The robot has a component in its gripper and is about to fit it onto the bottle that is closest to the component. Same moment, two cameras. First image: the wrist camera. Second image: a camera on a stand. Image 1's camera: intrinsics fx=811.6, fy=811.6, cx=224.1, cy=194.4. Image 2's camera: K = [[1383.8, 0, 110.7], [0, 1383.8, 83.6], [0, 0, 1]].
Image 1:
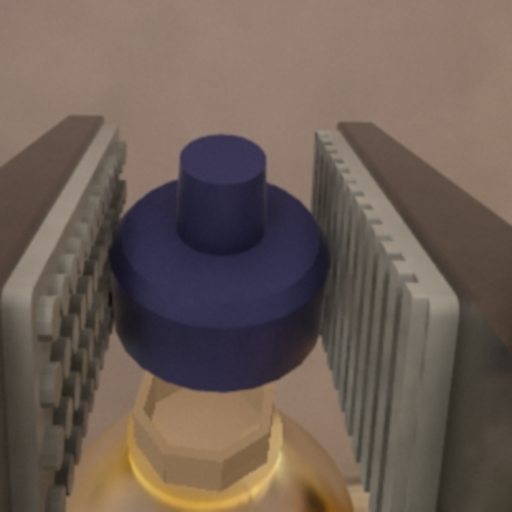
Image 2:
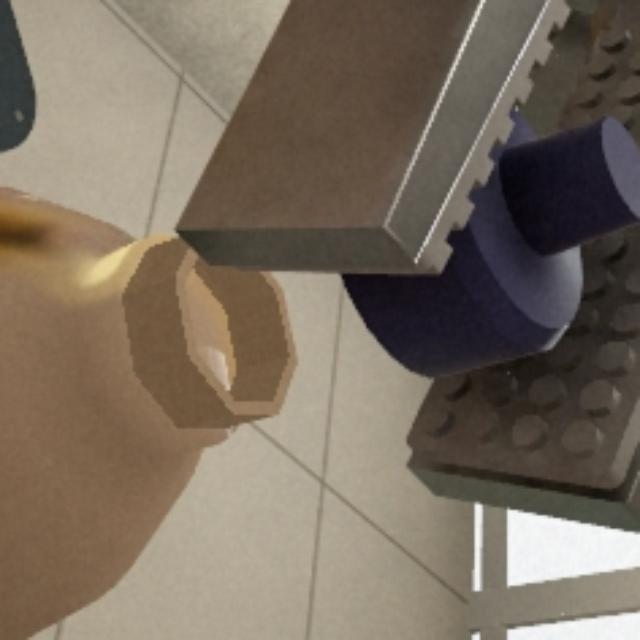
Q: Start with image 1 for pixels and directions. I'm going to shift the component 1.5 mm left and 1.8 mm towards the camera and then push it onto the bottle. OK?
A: Not yet. That move goes the wrong way. Shift the component 1.5 mm left and 1.8 mm away from the camera. Then push it straight on.
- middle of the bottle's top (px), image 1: (205, 399)
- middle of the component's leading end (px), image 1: (218, 308)
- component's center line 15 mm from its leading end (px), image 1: (221, 211)
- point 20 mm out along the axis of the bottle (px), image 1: (206, 295)
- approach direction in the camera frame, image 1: [-0.02, 0.79, 0.62]
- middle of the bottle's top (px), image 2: (238, 320)
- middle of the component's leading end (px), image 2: (401, 243)
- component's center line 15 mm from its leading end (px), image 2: (550, 193)
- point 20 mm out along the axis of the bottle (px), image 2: (412, 266)
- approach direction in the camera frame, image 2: [-0.74, 0.35, 0.58]
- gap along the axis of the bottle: 19.5 mm
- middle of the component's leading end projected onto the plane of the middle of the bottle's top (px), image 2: (233, 298)
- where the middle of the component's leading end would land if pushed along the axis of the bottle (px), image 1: (216, 410)
